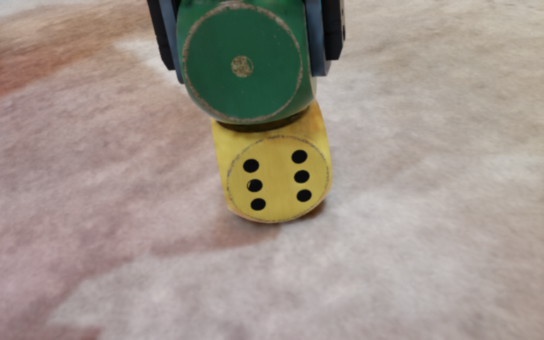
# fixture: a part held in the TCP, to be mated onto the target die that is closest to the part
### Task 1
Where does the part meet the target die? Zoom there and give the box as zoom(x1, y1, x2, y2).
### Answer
zoom(110, 0, 380, 270)
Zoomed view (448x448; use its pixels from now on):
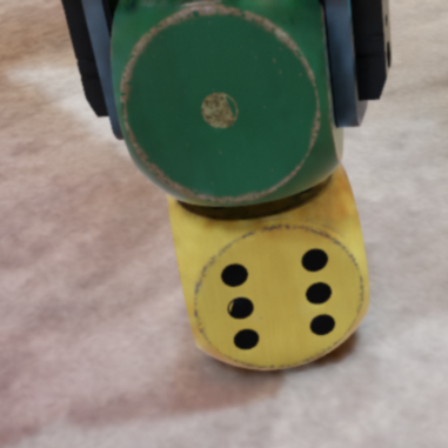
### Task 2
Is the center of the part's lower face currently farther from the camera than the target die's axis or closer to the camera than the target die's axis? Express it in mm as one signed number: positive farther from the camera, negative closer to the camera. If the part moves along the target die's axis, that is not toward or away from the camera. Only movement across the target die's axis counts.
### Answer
-5.6
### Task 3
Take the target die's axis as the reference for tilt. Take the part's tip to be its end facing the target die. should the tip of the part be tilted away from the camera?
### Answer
yes
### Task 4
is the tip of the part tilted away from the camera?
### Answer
no
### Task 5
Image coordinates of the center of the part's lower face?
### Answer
[250, 170]
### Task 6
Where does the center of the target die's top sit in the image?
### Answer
[254, 177]
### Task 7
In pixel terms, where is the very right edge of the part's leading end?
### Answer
[341, 157]
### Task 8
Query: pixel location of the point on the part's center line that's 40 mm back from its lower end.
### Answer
[226, 17]
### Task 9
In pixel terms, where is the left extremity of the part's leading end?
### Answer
[159, 184]
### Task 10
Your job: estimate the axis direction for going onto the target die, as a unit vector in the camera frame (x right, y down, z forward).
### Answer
[0.13, 0.82, 0.56]
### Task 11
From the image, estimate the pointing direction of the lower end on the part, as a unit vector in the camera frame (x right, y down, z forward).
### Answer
[0.13, 0.87, 0.48]
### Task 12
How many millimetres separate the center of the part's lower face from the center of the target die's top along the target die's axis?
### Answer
4.8 mm
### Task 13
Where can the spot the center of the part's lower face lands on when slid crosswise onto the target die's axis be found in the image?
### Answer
[252, 161]
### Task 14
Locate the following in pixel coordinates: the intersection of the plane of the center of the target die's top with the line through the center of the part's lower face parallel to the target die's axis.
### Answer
[252, 187]
